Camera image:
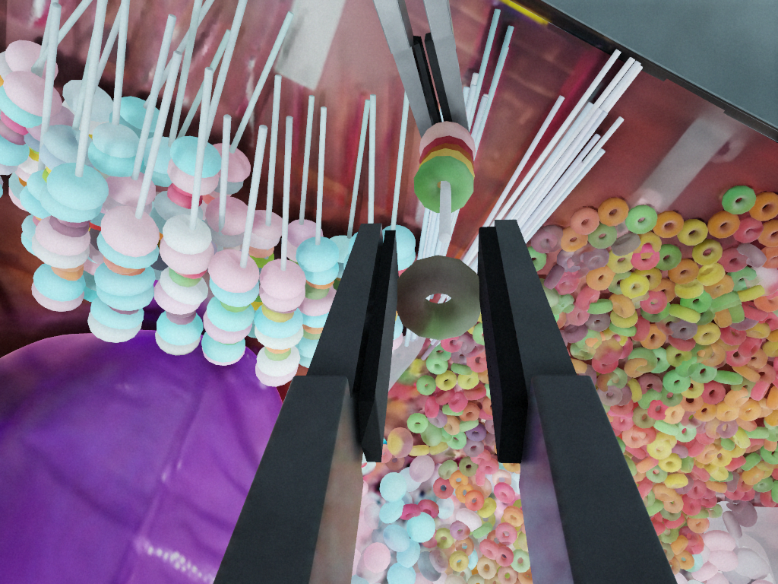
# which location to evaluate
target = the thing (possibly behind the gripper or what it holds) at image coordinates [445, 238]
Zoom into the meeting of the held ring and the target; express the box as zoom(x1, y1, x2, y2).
zoom(330, 150, 530, 350)
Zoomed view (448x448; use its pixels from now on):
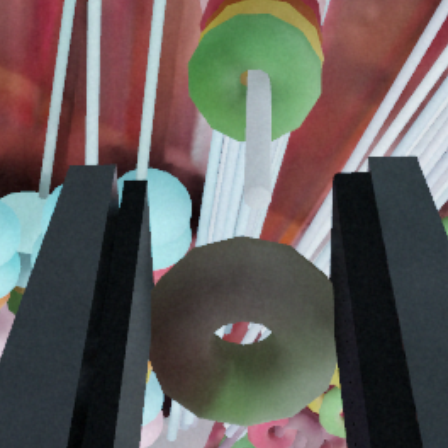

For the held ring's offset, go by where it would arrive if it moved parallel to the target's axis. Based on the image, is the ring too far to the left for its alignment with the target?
Yes

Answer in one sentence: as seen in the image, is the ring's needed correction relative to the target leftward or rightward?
Its needed correction is rightward.

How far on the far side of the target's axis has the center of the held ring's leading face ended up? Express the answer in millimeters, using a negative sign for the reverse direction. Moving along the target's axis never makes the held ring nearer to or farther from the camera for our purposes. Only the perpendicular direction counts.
-5.1

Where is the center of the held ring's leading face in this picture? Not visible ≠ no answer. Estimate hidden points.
[243, 308]

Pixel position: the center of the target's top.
[258, 199]

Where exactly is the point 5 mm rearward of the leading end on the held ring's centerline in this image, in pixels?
[243, 341]

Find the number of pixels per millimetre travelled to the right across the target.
8.8

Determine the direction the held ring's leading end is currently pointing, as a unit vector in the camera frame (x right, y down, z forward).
[0.07, -0.58, 0.81]

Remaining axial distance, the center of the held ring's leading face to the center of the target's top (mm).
29.1 mm

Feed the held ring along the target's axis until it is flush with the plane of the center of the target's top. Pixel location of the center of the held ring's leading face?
[243, 159]
